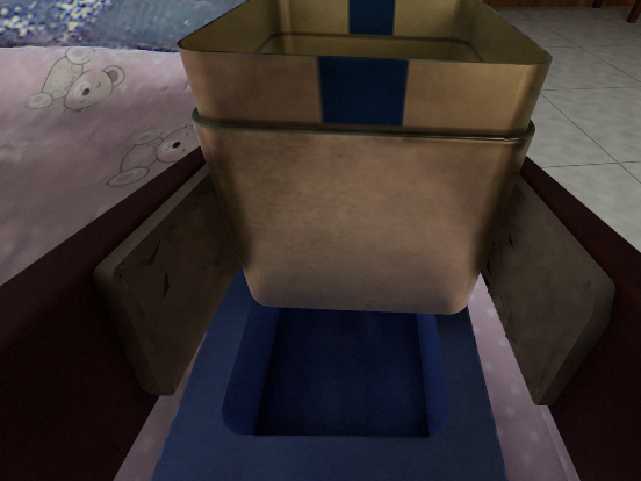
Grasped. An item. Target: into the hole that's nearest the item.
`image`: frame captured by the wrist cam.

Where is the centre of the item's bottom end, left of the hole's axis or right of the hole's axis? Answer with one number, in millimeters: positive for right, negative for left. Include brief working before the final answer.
Leading end at (363, 230), hole at (341, 323)
Gap along the axis ≈ 16.9 mm
Pushed straight in, it lands at (363, 269)
Its miss has a component of 22.5 px right
Scale that way ≈ 3.65 px/mm
Offset = 22.5 / 3.65 = 6.2 mm
Answer: 6.2

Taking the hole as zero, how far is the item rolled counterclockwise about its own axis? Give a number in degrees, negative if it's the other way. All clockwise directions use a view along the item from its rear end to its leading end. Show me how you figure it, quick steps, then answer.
Across its leading end, its midline runs from (272, 226) to (455, 234)
Matched to the hole, that would run from (271, 228) to (454, 232)
So it's rolled about 2° clockwise
Answer: -2

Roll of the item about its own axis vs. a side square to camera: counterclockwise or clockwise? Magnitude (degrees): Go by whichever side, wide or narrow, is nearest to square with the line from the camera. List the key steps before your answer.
Across its leading end, its midline runs from (272, 226) to (455, 234)
Square to the camera, that would run from (271, 228) to (454, 232)
So it's rolled about 1° clockwise
Answer: 1° clockwise

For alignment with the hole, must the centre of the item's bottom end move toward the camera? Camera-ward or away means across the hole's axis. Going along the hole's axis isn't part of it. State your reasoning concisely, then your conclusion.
Leading end at (363, 230), hole at (341, 323)
Gap along the axis ≈ 16.9 mm
Pushed straight in, it lands at (363, 269)
Its miss has a component of 52.6 px away from the camera
Scale that way ≈ 3.22 px/mm
Offset = 52.6 / 3.22 = 16.3 mm
Answer: Yes

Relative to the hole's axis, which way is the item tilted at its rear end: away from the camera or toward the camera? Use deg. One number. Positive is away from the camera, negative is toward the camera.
3

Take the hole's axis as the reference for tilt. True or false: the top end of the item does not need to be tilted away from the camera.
True

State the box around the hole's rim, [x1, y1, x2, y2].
[213, 248, 453, 437]

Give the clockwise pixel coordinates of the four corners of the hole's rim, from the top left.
(267, 248), (425, 250), (453, 437), (213, 434)

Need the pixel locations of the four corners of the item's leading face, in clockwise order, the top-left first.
(291, 174), (442, 180), (474, 316), (243, 306)

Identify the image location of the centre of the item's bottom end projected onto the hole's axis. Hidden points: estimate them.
(339, 286)
